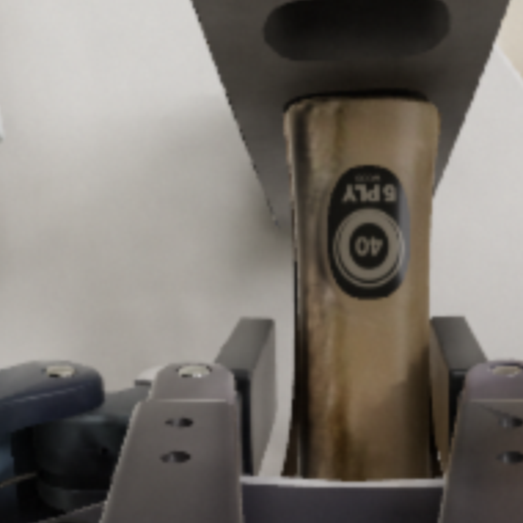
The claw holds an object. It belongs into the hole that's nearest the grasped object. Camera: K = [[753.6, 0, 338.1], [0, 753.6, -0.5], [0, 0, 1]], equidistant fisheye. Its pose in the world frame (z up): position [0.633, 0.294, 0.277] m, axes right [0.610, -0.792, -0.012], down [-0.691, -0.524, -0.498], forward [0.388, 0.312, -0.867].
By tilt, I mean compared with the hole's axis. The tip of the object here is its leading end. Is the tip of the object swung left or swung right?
It's swung right.
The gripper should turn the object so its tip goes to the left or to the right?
So the tip goes to the left.
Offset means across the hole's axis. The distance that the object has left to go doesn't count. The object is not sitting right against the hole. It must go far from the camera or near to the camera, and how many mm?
Far from the camera, by 11 mm.
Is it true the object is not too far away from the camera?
Yes
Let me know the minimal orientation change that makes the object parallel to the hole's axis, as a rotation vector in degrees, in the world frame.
[0, 0, 4]
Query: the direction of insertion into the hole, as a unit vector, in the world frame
[0.76, 0.65, 0.00]
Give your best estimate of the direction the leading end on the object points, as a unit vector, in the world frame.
[0.81, 0.59, 0.00]
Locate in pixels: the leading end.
(362, 114)
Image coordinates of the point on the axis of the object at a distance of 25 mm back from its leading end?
(360, 228)
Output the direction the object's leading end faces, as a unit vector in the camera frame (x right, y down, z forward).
[0.02, -0.87, 0.50]
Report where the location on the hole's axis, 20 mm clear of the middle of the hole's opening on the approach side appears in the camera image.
(361, 196)
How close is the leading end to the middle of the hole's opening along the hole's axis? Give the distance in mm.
5 mm
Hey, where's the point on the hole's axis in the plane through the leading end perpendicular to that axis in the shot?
(357, 131)
